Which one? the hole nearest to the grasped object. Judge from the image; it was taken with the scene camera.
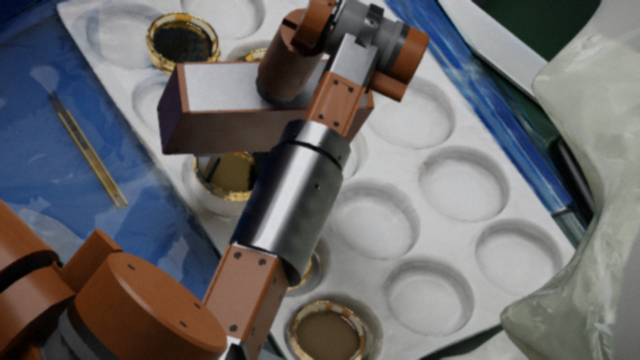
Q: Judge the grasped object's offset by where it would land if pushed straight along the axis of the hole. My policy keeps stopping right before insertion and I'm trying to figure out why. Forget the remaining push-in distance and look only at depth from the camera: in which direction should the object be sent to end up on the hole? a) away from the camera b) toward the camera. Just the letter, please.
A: a
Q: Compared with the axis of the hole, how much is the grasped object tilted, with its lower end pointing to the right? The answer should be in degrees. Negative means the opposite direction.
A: 3
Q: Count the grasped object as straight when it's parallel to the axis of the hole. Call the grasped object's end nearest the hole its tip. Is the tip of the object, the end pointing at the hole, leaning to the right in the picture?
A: Yes
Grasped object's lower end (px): [230, 173]
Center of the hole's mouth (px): [228, 176]
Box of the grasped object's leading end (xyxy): [193, 145, 268, 201]
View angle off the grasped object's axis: 43 deg
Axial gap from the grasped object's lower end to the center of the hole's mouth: 18.3 mm
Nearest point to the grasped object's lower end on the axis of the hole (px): [232, 164]
